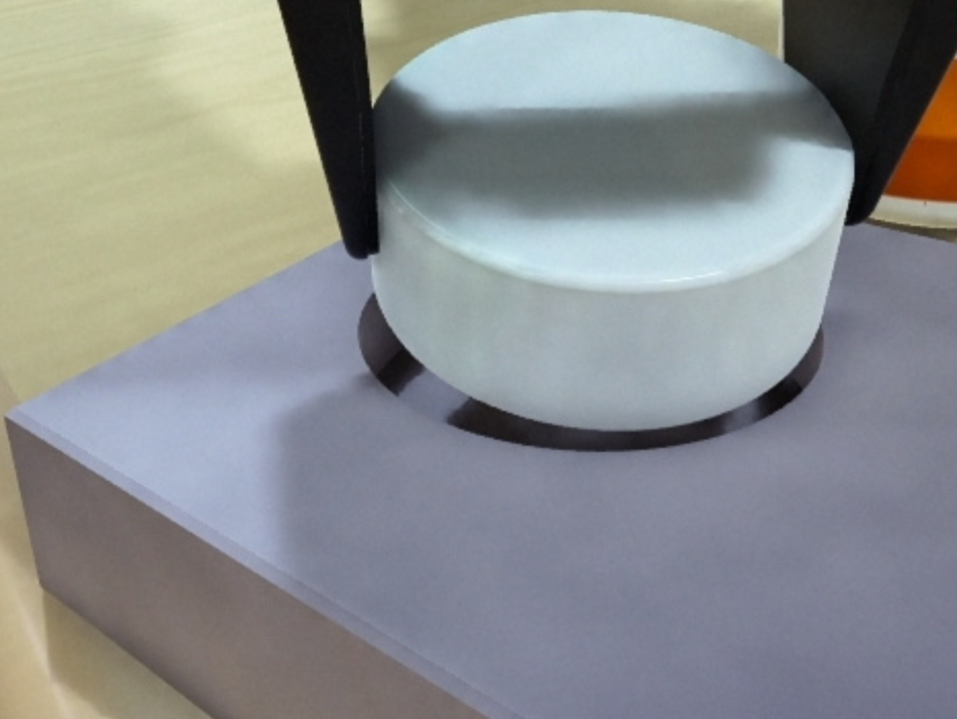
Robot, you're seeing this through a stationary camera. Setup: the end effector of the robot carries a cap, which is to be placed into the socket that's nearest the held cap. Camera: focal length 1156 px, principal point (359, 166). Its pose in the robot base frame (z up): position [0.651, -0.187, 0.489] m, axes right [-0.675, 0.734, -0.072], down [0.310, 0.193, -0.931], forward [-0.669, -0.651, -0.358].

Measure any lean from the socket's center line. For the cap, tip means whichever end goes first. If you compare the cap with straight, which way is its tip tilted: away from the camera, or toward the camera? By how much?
Away from the camera, 15 degrees

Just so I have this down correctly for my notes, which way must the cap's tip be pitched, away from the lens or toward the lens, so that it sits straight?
Toward

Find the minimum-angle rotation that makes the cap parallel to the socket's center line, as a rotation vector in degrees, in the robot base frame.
[11, -11, 0]

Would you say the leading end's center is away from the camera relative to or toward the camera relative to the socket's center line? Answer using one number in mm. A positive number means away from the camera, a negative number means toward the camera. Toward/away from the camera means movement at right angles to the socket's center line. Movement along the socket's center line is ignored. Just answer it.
-0.2

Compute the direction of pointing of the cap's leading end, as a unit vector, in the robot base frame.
[-0.19, -0.19, -0.96]

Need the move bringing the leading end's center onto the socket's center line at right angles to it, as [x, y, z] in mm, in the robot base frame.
[0.3, -0.8, 0.0]

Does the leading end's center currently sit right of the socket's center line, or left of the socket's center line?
Right
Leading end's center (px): (590, 262)
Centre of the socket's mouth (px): (582, 318)
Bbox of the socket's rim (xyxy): [358, 225, 823, 451]
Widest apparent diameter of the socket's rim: 465 px
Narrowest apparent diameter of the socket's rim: 226 px
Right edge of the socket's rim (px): (820, 323)
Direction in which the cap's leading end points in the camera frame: [0.05, 0.80, 0.59]
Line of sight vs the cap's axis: 49°
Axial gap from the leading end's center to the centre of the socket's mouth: 6.5 mm
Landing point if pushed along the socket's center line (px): (590, 319)
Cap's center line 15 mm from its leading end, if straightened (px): (590, 122)
